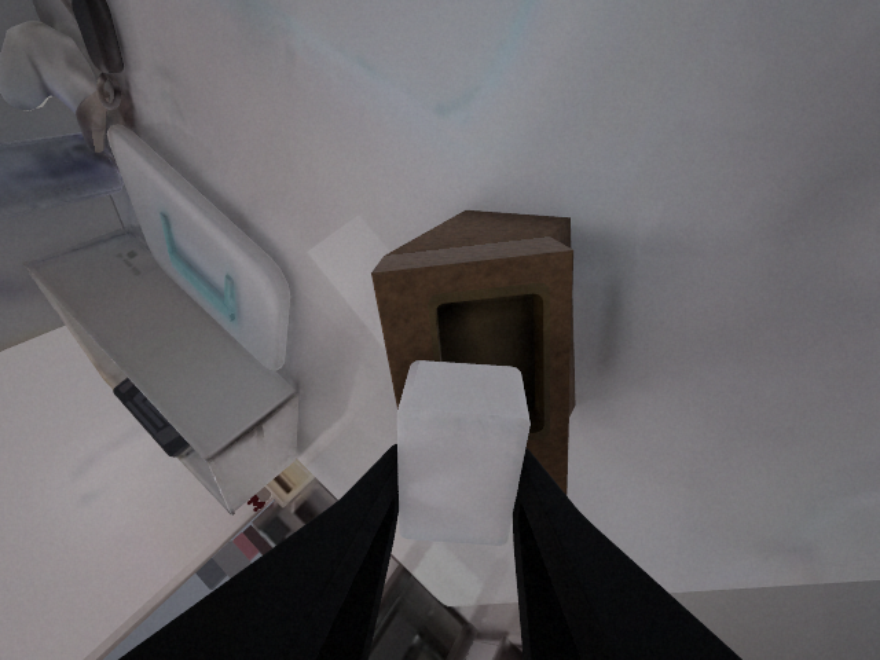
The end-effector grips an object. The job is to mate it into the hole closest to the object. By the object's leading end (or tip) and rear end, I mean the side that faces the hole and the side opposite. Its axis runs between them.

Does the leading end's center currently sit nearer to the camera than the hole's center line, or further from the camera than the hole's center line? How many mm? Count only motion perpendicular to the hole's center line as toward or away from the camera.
further, 10 mm

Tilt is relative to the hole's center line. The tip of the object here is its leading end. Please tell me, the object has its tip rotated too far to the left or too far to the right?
Too far to the right.

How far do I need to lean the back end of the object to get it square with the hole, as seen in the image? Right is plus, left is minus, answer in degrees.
5.6°

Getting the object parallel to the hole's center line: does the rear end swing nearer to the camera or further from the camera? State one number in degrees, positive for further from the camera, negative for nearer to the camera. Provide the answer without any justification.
-5.5

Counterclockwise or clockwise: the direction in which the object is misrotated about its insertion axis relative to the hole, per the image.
clockwise

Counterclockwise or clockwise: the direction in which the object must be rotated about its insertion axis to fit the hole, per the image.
counterclockwise

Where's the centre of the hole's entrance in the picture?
(491, 374)

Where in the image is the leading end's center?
(459, 428)

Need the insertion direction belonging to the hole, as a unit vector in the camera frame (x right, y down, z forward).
[0.01, -0.39, 0.92]

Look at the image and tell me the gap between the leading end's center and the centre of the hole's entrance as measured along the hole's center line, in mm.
14 mm

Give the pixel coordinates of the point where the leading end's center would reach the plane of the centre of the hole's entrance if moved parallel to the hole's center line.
(457, 403)

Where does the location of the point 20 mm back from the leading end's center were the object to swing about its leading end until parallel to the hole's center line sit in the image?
(462, 474)

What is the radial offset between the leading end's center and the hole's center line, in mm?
17 mm
